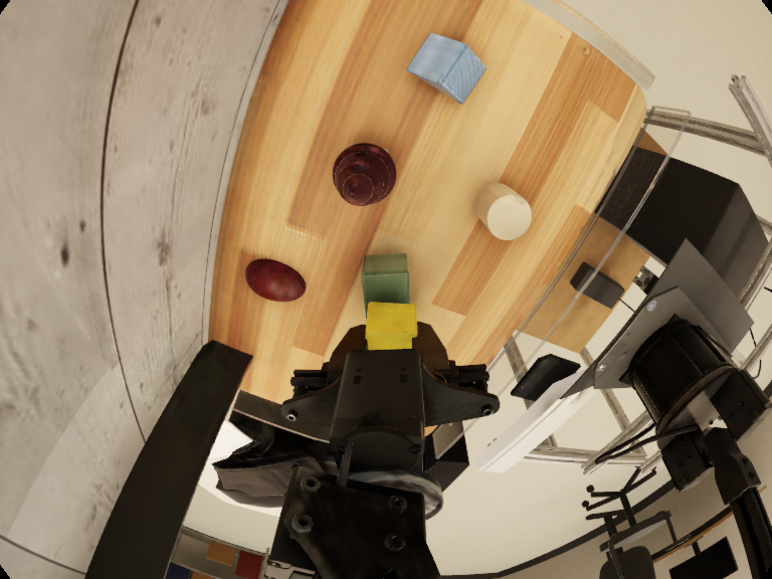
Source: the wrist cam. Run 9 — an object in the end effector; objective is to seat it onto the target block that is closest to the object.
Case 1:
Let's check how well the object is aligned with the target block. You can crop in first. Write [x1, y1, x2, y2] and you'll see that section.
[330, 210, 490, 370]
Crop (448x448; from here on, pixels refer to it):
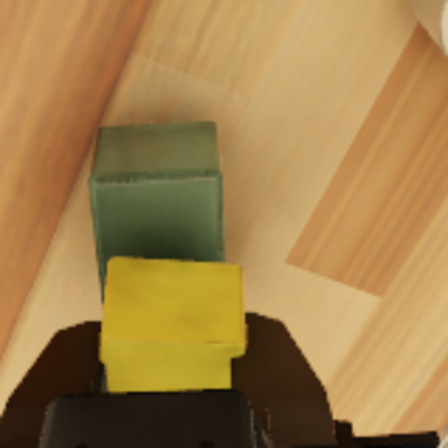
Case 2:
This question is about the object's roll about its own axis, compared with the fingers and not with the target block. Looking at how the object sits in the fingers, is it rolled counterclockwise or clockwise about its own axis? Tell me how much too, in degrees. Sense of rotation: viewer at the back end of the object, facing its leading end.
Clockwise, 7°
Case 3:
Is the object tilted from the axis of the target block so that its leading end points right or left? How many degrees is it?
0°
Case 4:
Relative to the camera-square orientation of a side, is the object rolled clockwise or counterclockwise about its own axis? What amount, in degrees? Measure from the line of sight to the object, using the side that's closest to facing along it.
Clockwise, 3°
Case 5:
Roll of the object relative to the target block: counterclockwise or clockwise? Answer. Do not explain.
Clockwise
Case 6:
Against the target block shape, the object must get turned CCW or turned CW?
CCW
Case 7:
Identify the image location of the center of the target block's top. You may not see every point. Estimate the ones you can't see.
[163, 291]
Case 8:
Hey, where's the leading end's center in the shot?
[172, 311]
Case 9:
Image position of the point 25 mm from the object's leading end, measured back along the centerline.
[170, 384]
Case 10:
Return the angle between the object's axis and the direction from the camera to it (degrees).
37°
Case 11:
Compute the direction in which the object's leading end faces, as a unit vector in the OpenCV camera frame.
[0.02, -0.52, 0.85]
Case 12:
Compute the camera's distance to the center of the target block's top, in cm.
21.5 cm
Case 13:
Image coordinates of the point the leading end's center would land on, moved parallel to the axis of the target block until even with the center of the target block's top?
[172, 290]
